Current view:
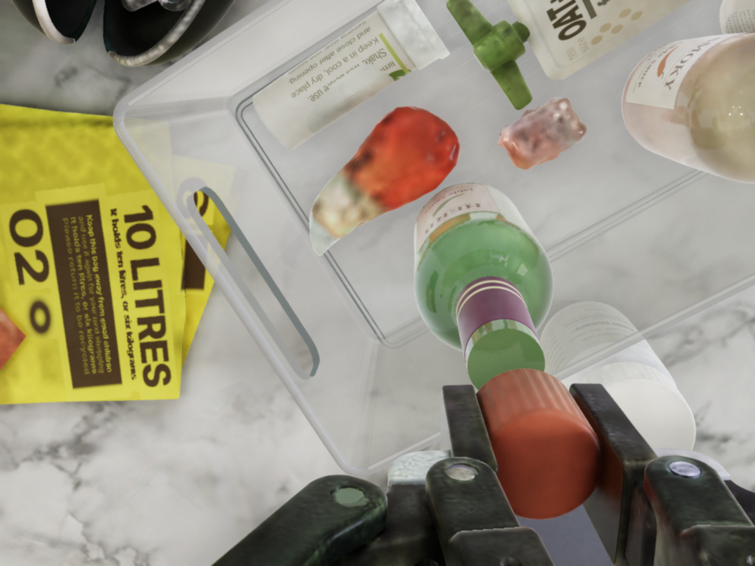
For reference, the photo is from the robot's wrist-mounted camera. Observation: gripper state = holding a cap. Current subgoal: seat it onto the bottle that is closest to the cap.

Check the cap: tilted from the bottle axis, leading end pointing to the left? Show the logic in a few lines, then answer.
Leading end at (521, 419)
20 mm back along its center line: (540, 463)
If it were straight, that would be at (534, 465)
The difference has a component of 6.2 px to the right
At about 5.22 px/mm, that's 6.2 / 5.22 = 1.2 mm
Its back end leans asin(1.2 / 20) = 3° that way, so its leading end points to the left
=> yes
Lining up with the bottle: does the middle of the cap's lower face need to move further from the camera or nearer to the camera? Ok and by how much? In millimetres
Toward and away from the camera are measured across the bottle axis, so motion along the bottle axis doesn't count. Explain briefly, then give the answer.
Leading end at (521, 419), bottle at (506, 365)
Gap along the axis ≈ 35.7 mm
Pushed straight on, it lands at (504, 358)
Its miss has a component of 6.6 px nearer to the camera
Scale that way ≈ 3.52 px/mm
Offset = 6.6 / 3.52 = 1.9 mm
=> further, 1.9 mm
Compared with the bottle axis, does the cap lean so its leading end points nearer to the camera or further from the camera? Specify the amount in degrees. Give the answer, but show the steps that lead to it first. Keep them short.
If it were straight, the cap would be seen about 27° from end-on
It's seen about 27° from end-on
Its back end leans 27 - 27 = 0°
=> 0°
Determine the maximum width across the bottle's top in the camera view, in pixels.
79 px
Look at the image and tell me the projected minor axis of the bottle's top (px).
72 px
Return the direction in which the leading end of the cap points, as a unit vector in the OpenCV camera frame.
[0.00, -0.26, 0.97]
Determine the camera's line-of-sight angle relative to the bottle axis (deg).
23°
